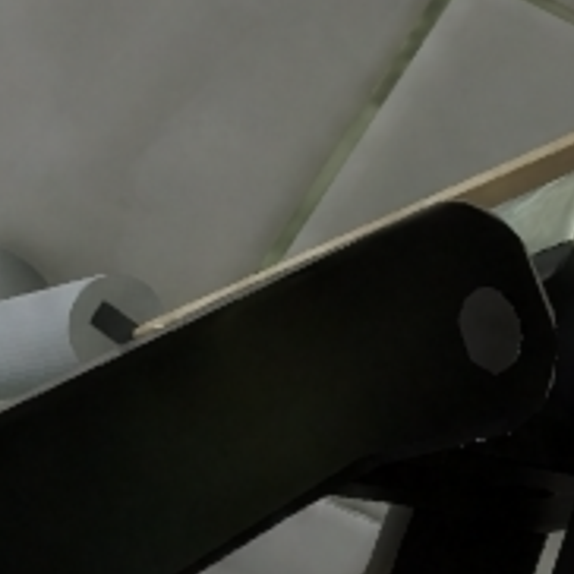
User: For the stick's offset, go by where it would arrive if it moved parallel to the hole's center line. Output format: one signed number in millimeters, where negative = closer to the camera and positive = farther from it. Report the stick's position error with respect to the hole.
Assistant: 2.9
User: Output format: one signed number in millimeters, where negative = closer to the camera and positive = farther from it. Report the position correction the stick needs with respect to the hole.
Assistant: -2.9
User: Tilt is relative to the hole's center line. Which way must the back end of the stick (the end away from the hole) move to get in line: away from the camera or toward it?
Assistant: Toward it
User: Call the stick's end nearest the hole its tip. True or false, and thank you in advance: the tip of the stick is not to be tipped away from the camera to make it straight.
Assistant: False
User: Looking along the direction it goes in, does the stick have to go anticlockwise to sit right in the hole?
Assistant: No
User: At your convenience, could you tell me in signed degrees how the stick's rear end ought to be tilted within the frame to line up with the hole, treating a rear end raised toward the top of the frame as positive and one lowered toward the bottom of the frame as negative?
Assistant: -7°
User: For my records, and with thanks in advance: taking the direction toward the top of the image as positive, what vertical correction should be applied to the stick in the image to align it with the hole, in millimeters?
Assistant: +2.4 mm
